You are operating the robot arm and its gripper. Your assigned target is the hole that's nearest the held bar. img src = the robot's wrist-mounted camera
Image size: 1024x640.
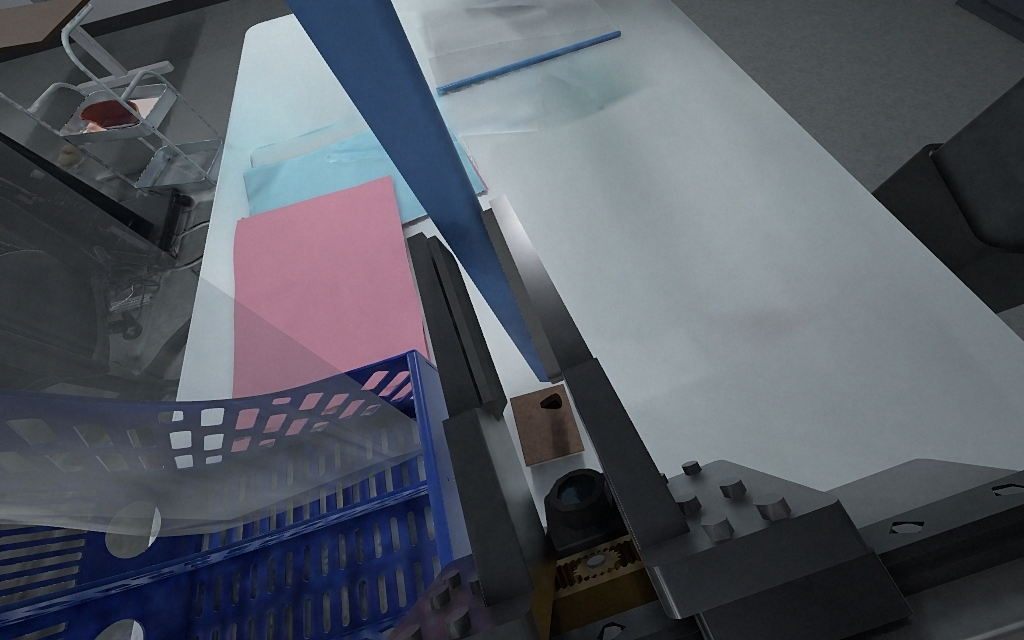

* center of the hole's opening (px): [551, 402]
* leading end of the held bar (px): [547, 377]
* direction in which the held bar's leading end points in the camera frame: [0.22, 0.39, 0.89]
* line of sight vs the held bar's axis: 14.9 degrees
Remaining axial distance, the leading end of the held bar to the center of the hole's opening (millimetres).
Unclear when looking along the axis: roughly 19 to 49 mm. A look from the side would settle it.
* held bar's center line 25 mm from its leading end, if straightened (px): [546, 368]
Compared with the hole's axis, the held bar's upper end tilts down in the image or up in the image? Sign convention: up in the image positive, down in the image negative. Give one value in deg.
-1.3
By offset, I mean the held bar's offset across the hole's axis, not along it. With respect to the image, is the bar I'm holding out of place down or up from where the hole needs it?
up
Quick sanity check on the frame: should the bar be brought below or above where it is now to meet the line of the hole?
Below
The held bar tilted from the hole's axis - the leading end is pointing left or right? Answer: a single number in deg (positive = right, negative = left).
+6.3
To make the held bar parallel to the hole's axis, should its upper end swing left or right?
right
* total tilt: 6.4 degrees
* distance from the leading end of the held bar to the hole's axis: 13 mm
